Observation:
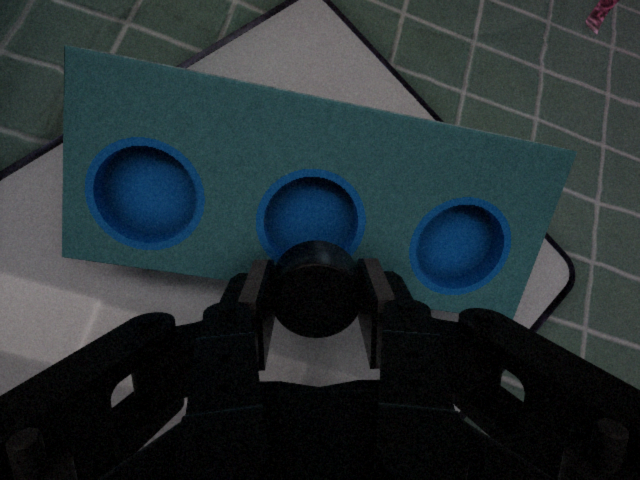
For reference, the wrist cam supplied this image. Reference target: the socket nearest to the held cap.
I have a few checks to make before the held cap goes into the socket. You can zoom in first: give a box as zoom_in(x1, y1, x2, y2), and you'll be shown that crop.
zoom_in(120, 80, 430, 390)
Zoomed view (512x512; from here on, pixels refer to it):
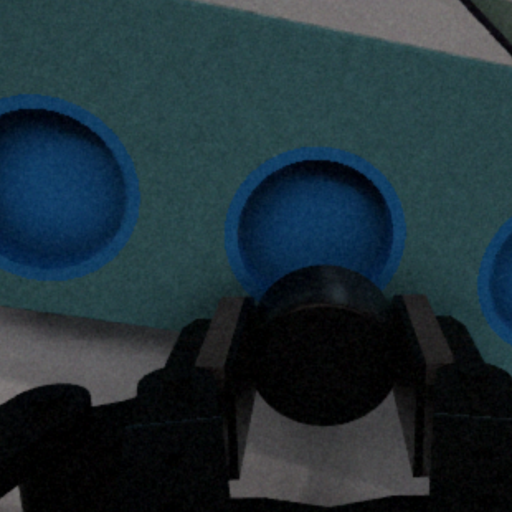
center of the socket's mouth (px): [316, 237]
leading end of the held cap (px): [323, 327]
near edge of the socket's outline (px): [301, 161]
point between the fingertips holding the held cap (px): [324, 349]
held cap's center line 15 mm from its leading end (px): [324, 364]
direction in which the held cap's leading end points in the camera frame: [-0.03, -0.42, 0.91]
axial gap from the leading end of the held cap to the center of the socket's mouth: 4.0 mm
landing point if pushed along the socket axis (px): [322, 320]
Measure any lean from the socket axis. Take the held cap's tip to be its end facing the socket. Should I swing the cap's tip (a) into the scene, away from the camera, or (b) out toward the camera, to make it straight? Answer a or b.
a
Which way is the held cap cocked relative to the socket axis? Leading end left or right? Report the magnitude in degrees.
right, 4.2°
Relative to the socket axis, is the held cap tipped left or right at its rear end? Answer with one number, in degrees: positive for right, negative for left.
-4.2
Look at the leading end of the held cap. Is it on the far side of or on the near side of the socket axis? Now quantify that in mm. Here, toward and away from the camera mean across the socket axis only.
far side, 19.5 mm
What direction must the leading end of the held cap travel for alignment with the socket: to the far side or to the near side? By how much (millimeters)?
near side, 19.5 mm
